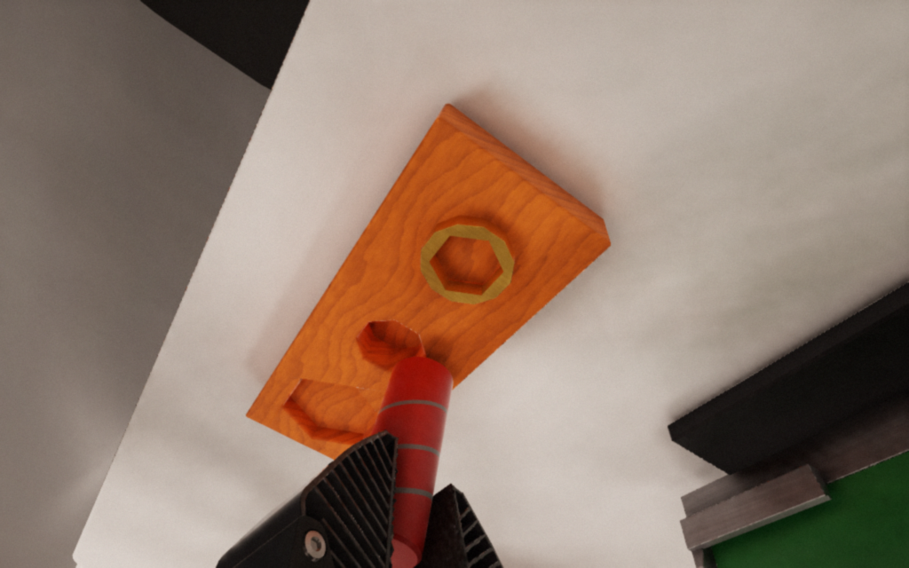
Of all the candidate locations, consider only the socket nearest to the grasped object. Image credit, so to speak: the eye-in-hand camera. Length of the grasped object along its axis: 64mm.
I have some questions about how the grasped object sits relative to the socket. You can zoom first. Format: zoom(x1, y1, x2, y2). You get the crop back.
zoom(320, 290, 580, 550)
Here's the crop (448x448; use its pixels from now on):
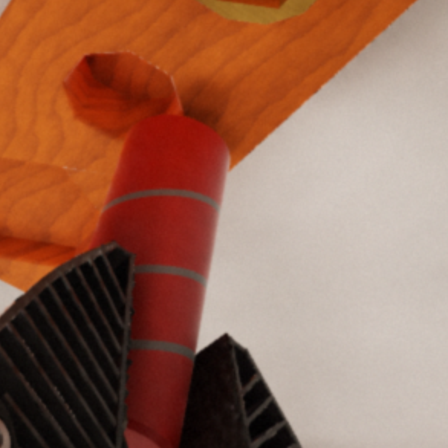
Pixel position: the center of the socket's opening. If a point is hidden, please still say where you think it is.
(121, 98)
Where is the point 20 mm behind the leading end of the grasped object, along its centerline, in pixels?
(159, 223)
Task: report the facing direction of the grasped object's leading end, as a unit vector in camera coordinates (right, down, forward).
[0.13, -0.58, 0.81]
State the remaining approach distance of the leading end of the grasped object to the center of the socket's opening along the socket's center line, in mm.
8.2 mm
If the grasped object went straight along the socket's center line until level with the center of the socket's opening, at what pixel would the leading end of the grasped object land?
(184, 124)
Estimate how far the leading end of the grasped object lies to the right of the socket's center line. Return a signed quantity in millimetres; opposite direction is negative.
15.7
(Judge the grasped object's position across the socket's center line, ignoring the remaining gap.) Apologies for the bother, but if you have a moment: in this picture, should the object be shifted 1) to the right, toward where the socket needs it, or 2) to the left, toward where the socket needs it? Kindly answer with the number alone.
2
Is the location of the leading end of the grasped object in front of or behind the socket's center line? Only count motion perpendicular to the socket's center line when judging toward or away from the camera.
Behind
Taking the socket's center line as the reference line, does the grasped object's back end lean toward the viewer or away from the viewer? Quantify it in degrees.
0.6 deg away
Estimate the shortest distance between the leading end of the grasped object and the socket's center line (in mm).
15.8
